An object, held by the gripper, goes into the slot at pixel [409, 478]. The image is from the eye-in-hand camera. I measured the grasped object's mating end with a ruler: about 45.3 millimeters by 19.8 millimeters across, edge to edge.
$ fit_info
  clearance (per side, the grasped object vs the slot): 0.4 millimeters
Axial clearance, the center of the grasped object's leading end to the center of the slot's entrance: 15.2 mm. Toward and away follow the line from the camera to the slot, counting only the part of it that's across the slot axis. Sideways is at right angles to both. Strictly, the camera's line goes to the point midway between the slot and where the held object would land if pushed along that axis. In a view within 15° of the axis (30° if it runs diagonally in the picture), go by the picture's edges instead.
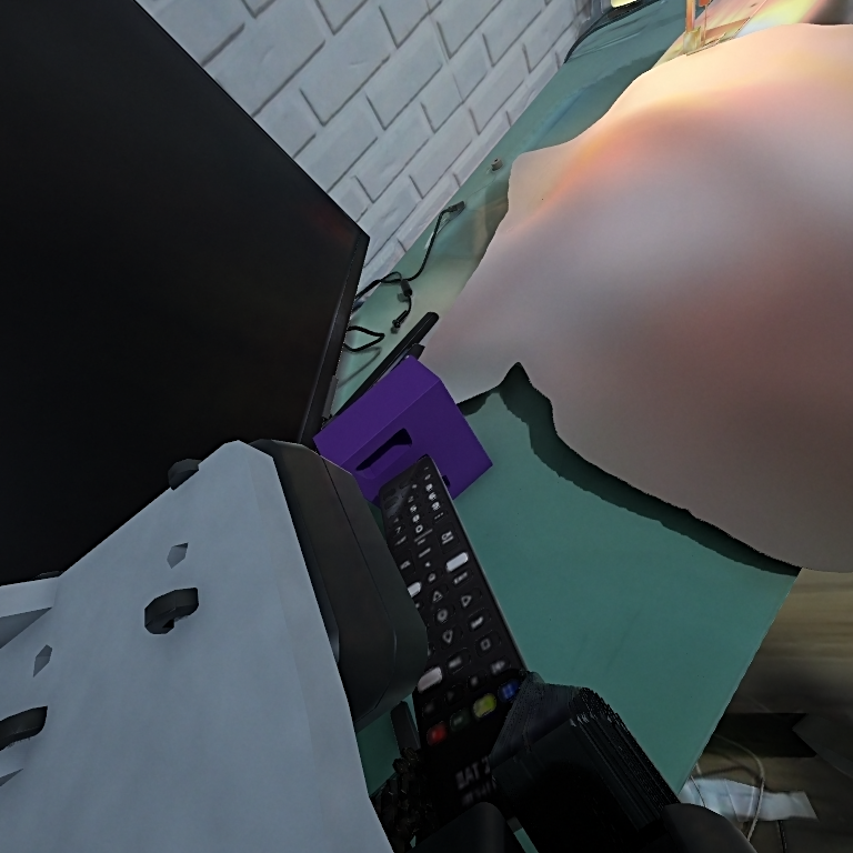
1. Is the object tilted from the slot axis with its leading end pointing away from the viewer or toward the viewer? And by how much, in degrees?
Away, 15°
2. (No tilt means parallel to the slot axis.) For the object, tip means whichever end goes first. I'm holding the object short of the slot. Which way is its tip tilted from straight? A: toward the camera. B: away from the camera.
B
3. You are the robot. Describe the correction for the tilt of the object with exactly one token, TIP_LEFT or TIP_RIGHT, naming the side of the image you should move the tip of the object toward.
TIP_LEFT
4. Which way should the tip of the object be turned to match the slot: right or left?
Left
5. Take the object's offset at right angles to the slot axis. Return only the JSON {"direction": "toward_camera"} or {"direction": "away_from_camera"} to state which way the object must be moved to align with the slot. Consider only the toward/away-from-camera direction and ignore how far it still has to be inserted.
{"direction": "away_from_camera"}
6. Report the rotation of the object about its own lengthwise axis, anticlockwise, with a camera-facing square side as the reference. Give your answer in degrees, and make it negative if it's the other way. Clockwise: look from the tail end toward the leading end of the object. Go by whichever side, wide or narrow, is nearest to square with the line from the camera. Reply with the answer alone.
20
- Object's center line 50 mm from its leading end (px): (424, 527)
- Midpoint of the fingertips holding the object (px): (486, 729)
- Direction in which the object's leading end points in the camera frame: [-0.22, -0.45, 0.86]
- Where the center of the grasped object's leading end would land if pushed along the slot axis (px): (400, 465)
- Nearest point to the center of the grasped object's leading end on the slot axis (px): (419, 490)
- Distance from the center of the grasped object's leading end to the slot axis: 18.9 mm
